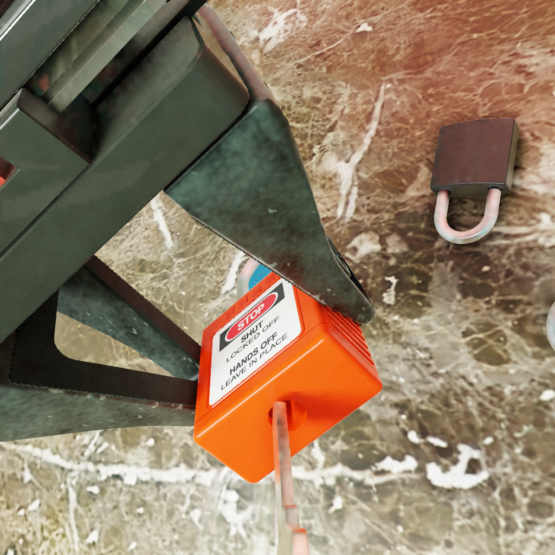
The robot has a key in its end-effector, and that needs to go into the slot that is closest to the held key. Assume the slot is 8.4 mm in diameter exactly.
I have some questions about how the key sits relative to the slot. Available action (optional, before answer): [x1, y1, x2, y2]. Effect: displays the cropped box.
[180, 340, 360, 520]
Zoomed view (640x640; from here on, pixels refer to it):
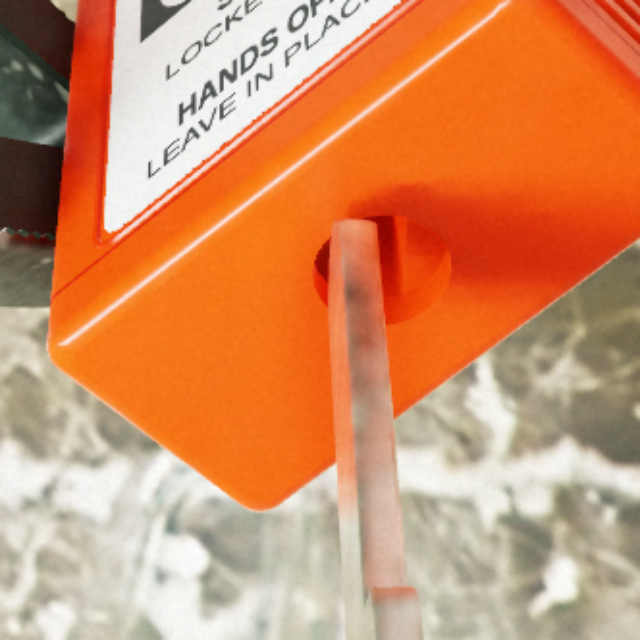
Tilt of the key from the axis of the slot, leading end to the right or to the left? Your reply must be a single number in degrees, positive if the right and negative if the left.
2
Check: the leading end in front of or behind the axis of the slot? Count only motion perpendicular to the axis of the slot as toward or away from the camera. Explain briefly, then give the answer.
Leading end at (349, 234), slot at (382, 270)
Gap along the axis ≈ 1.0 mm
Pushed straight in, it lands at (348, 224)
Its miss has a component of 50.6 px toward the viewer
Scale that way ≈ 13.33 px/mm
Offset = 50.6 / 13.33 = 3.8 mm
Final answer: in front
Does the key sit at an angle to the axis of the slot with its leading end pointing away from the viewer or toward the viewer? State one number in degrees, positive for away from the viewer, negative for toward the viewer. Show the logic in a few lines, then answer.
Leading end at (349, 234)
20 mm back along its center line: (368, 507)
If it were straight, that would be at (378, 487)
The difference has a component of 19.3 px away from the viewer
At about 14.76 px/mm, that's 19.3 / 14.76 = 1.3 mm
Its rear end leans asin(1.3 / 20) = 4° that way, so its leading end points toward the viewer
Final answer: -4
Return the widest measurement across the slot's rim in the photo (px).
138 px
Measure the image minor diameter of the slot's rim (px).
110 px
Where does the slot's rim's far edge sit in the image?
(388, 325)
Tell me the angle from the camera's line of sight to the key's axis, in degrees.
42 deg
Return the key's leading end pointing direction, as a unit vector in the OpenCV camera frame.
[-0.05, -0.50, 0.87]
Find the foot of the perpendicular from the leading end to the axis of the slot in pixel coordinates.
(383, 281)
